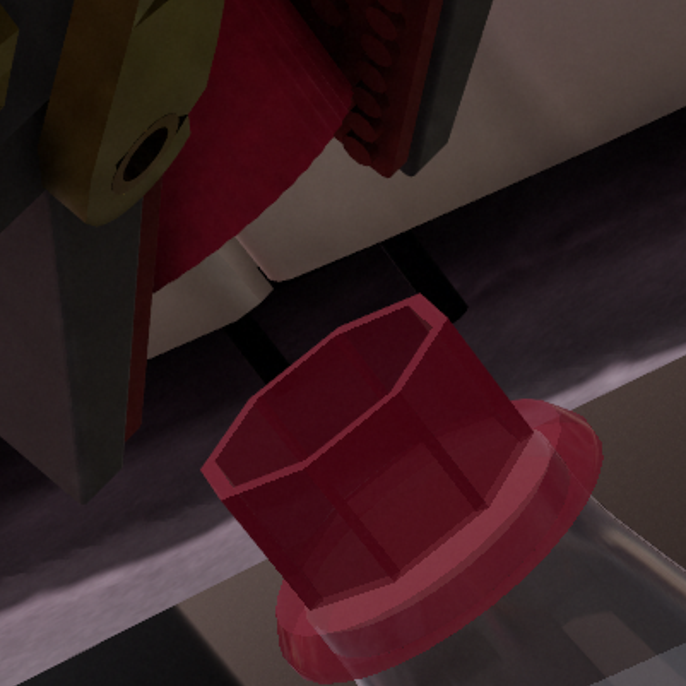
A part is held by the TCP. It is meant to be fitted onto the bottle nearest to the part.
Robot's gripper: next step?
Move the part 1.5 mm to the left and 3.3 mm away from the viewer. Then push it straight on.
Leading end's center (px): [194, 203]
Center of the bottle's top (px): [321, 395]
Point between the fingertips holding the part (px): [165, 213]
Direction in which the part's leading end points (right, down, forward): [0.59, 0.71, 0.39]
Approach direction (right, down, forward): [0.59, 0.70, 0.39]
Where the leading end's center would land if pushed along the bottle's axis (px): [343, 394]
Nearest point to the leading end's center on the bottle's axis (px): [173, 206]
